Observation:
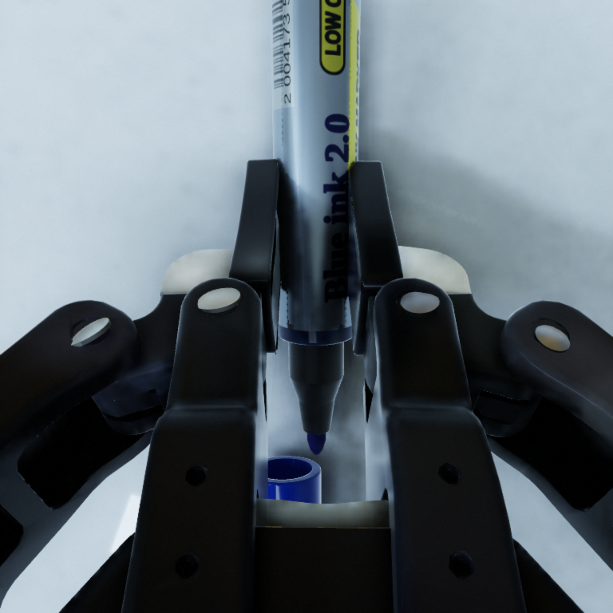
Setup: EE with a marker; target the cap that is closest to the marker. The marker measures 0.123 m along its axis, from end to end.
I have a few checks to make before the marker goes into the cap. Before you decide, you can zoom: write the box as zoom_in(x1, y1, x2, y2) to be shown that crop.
zoom_in(200, 330, 410, 540)
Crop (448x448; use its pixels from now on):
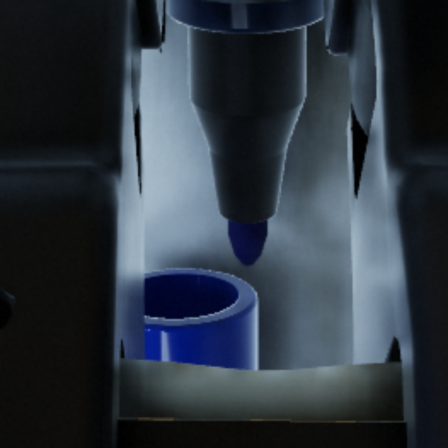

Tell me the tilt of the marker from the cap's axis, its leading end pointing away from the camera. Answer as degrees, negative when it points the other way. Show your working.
If it were straight, the marker would be seen about 70° from end-on
It's seen about 61° from end-on
Its back end leans 70 - 61 = 9° toward the camera, so its leading end points away from the camera
Final answer: 9

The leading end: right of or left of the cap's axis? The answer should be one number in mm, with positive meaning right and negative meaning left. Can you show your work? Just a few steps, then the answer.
Leading end at (247, 264), cap at (178, 295)
Gap along the axis ≈ 2.3 mm
Pushed straight in, it lands at (248, 284)
Its miss has a component of 69.3 px right
Scale that way ≈ 8.74 px/mm
Offset = 69.3 / 8.74 = 7.9 mm
Final answer: 7.9

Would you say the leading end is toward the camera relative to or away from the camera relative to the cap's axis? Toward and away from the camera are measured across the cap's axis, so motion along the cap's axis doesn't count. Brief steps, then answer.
Leading end at (247, 264), cap at (178, 295)
Gap along the axis ≈ 2.3 mm
Pushed straight in, it lands at (248, 284)
Its miss has a component of 9.8 px away from the camera
Scale that way ≈ 3.22 px/mm
Offset = 9.8 / 3.22 = 3.0 mm
Final answer: Away

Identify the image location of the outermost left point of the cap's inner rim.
(118, 296)

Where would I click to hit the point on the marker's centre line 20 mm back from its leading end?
(247, 102)

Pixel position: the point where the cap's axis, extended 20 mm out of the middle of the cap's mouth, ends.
(176, 121)

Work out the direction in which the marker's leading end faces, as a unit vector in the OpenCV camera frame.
[0.01, 0.97, 0.23]
